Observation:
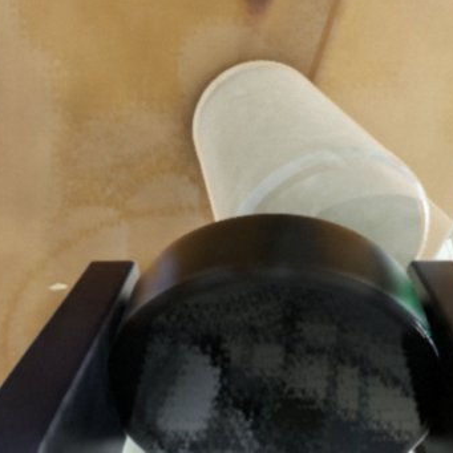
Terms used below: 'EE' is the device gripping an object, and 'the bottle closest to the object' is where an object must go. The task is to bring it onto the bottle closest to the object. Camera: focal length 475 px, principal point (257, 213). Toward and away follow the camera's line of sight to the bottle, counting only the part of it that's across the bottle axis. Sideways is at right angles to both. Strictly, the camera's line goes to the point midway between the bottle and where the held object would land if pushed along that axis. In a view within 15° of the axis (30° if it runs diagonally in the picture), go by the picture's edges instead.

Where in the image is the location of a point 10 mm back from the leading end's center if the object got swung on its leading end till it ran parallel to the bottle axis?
(289, 389)
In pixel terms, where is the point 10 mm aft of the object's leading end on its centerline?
(272, 390)
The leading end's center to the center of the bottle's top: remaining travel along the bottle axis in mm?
21.3 mm
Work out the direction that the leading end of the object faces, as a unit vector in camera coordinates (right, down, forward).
[0.03, -0.51, 0.86]
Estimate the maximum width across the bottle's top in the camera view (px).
188 px
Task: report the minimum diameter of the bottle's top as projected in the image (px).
142 px
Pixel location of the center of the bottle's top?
(335, 252)
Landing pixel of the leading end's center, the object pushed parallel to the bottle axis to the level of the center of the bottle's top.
(247, 257)
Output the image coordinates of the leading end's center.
(272, 336)
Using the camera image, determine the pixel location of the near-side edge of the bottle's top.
(305, 177)
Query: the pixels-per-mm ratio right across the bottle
5.0
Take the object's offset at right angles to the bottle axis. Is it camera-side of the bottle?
Yes.
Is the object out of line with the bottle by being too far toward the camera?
Yes
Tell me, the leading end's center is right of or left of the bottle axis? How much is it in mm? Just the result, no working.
left, 16.1 mm
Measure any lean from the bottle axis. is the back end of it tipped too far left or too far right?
left
